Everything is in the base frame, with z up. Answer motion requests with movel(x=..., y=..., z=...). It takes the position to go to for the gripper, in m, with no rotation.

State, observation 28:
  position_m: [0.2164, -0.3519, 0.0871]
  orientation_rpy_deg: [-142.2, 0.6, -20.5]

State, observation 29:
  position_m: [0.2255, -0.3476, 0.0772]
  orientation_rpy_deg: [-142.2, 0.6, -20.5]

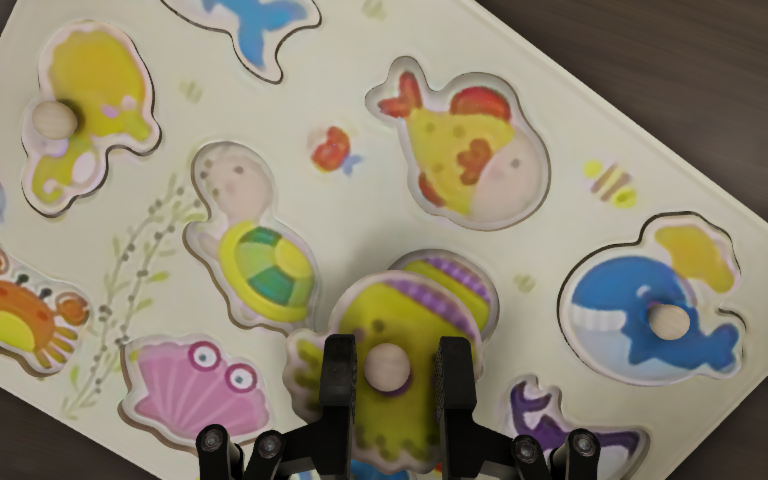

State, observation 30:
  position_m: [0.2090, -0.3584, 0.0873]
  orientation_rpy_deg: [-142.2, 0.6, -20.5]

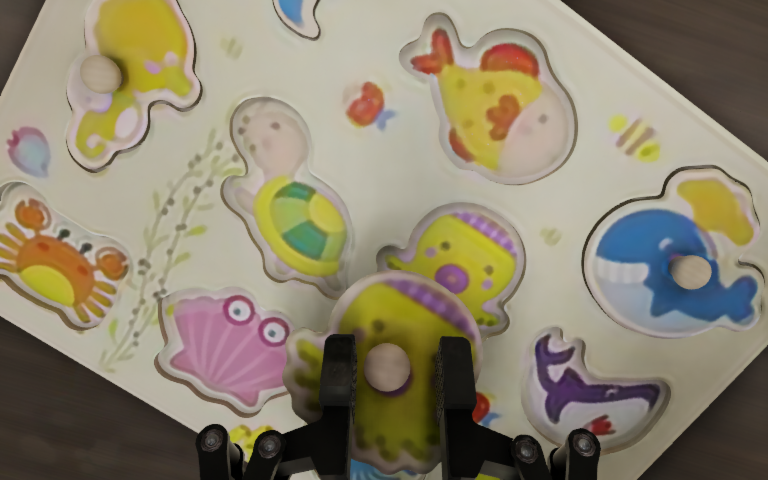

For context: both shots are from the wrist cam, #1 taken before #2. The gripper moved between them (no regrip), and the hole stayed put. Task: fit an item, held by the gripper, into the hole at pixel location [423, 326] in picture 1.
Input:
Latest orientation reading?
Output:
[-142.2, 0.6, -20.5]

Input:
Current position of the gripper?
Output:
[0.2090, -0.3584, 0.0873]

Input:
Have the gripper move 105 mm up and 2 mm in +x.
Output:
movel(x=0.2110, y=-0.3584, z=0.1923)

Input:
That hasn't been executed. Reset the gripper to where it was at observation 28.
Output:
movel(x=0.2164, y=-0.3519, z=0.0871)
